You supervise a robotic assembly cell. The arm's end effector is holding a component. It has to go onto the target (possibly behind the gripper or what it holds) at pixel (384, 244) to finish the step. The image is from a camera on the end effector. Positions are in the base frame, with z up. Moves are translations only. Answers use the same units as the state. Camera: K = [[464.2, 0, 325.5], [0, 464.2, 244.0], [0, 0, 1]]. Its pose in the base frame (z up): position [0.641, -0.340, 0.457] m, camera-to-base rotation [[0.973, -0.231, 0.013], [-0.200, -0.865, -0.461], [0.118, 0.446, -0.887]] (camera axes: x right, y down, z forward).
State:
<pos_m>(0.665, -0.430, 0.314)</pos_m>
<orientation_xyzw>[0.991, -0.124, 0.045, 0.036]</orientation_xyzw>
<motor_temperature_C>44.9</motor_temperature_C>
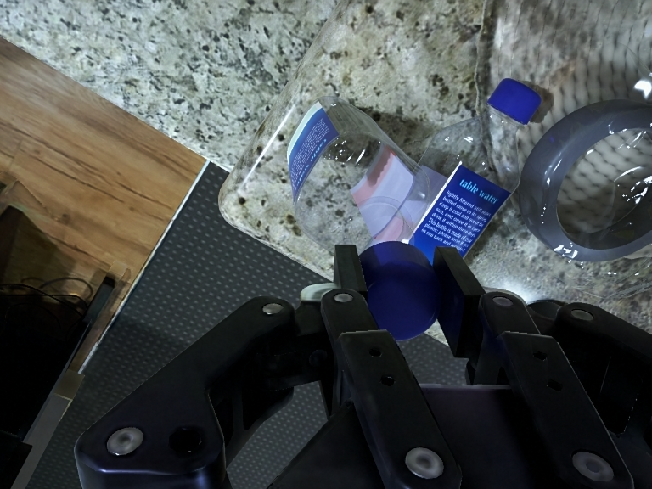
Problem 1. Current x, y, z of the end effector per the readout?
(0.665, -0.430, 0.314)

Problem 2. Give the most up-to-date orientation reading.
[0.991, -0.124, 0.045, 0.036]

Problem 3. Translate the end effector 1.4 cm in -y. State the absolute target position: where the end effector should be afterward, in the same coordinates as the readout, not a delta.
(0.665, -0.444, 0.314)

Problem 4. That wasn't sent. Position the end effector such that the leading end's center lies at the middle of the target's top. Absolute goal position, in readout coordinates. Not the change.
(0.669, -0.429, 0.289)
